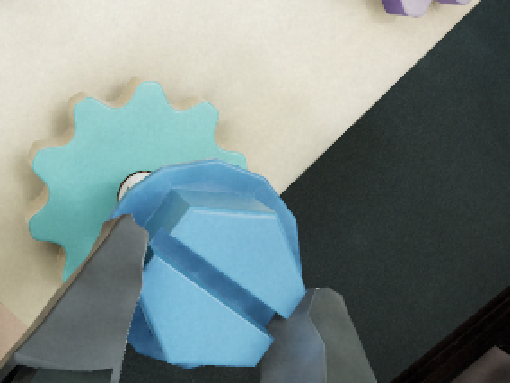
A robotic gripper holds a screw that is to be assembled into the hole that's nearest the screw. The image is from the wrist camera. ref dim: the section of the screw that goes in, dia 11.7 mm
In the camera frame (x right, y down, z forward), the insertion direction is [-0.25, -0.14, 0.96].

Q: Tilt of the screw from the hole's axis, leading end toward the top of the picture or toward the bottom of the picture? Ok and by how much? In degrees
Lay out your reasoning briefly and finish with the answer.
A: Leading end at (142, 194)
50 mm back along its center line: (206, 266)
If it were straight, that would be at (220, 284)
The difference has a component of 18.8 px toward the top of the picture
At about 5.91 px/mm, that's 18.8 / 5.91 = 3.2 mm
Its tail end leans asin(3.2 / 50) = 4° that way, so its leading end points toward the bottom of the picture
So: Down, 4°
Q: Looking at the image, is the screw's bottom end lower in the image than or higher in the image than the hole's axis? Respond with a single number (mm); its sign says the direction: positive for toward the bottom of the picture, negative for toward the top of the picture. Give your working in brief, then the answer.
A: Leading end at (142, 194), hole at (142, 196)
Gap along the axis ≈ 3.3 mm
Pushed straight in, it lands at (138, 190)
Its miss has a component of 6.3 px toward the top of the picture
Scale that way ≈ 4.19 px/mm
Offset = 6.3 / 4.19 = 1.5 mm
So: -1.5
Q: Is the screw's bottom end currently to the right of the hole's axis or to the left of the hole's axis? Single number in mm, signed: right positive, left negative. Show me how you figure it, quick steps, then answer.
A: Leading end at (142, 194), hole at (142, 196)
Gap along the axis ≈ 3.3 mm
Pushed straight in, it lands at (138, 190)
Its miss has a component of 3.9 px left
Scale that way ≈ 4.19 px/mm
Offset = 3.9 / 4.19 = 0.9 mm
So: -0.9
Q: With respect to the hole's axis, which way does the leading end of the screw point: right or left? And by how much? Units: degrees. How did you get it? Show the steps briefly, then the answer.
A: Leading end at (142, 194)
50 mm back along its center line: (206, 266)
If it were straight, that would be at (220, 284)
The difference has a component of 13.2 px left
At about 5.89 px/mm, that's 13.2 / 5.89 = 2.2 mm
Its tail end leans asin(2.2 / 50) = 3° that way, so its leading end points right
So: Right, 3°
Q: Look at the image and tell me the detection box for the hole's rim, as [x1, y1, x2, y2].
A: [117, 170, 167, 221]
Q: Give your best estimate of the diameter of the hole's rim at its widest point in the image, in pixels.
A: 52 px
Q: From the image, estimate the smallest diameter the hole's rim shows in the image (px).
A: 48 px
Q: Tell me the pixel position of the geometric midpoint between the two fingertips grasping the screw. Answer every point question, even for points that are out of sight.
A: (211, 263)
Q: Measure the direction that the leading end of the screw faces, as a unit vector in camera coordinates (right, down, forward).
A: [-0.20, -0.07, 0.98]
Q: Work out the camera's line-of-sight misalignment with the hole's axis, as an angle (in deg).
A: 23°
